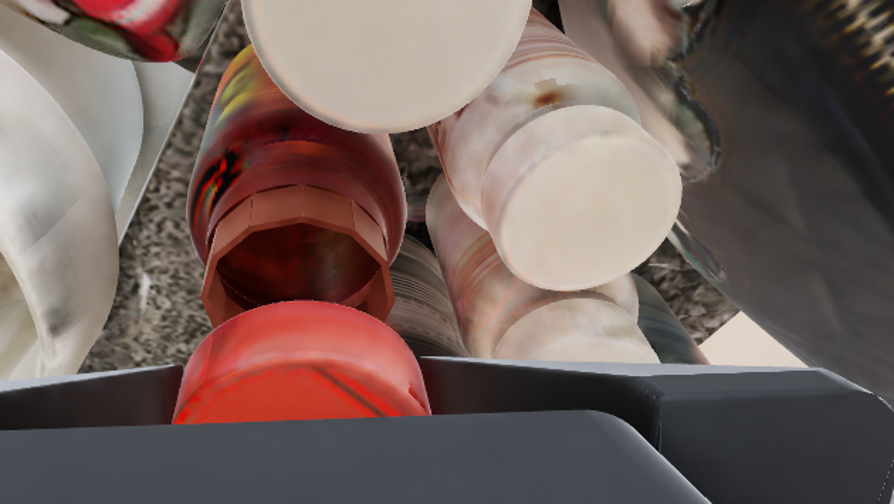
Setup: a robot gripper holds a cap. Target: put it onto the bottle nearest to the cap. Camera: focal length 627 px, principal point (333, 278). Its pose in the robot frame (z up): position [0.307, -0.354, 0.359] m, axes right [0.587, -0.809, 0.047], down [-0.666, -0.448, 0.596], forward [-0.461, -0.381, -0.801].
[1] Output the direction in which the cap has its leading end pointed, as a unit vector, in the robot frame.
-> [-0.05, -0.03, -1.00]

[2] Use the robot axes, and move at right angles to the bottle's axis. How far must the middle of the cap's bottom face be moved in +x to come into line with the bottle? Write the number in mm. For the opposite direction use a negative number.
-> +6

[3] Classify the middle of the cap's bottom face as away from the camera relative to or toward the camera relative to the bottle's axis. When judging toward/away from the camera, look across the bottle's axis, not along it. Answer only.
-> Away

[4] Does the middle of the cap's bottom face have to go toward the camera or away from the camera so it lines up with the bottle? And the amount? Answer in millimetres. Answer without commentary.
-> Toward, 8 mm

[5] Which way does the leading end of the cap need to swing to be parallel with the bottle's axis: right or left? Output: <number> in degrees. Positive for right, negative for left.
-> 0

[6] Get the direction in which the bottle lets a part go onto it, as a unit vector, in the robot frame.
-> [0.00, 0.00, -1.00]

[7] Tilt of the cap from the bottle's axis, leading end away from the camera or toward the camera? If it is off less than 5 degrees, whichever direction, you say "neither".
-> neither

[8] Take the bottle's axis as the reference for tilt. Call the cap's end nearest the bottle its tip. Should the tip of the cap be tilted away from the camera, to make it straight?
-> No
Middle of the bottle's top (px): (298, 299)
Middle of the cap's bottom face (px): (303, 395)
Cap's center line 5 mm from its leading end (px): (303, 414)
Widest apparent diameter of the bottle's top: 191 px
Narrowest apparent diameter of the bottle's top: 149 px
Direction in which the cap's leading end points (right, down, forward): [-0.05, -0.55, 0.83]
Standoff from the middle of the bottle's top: 20 mm
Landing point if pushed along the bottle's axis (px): (302, 328)
